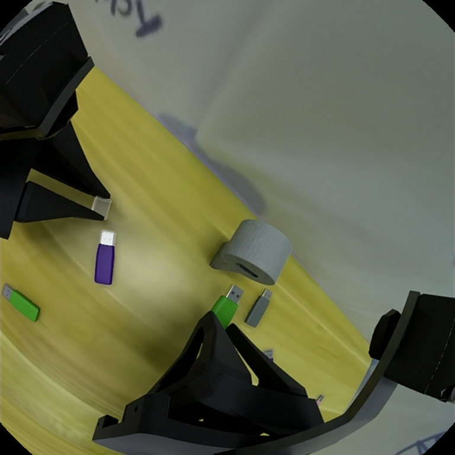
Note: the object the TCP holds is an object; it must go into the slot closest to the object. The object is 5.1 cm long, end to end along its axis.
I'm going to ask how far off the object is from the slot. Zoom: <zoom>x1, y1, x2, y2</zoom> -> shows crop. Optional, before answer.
<zoom>190, 260, 290, 360</zoom>
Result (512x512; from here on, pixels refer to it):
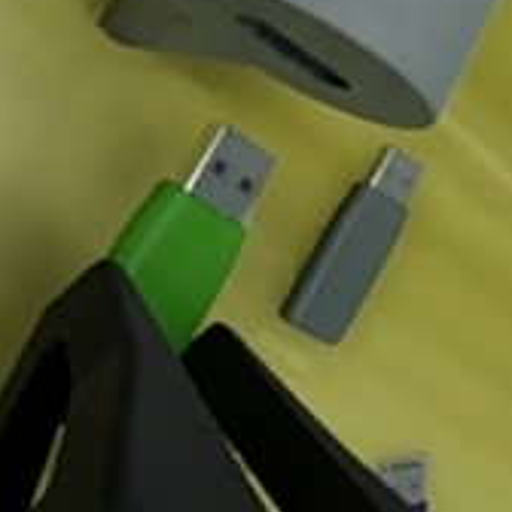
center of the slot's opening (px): (293, 53)

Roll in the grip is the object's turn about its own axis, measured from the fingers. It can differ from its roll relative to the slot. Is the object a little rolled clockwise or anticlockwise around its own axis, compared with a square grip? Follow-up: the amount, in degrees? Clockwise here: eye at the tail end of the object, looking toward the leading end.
clockwise, 9°
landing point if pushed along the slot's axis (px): (290, 59)
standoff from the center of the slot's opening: 14.3 mm

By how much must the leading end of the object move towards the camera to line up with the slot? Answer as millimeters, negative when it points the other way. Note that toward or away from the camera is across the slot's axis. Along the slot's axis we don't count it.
+4.7

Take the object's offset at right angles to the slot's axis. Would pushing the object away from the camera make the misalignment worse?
Yes
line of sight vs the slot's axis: 76°
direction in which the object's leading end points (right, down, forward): [0.51, -0.78, 0.37]
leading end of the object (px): (244, 139)

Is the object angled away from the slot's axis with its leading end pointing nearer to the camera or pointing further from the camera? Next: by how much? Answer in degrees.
further, 1°
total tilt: 1°
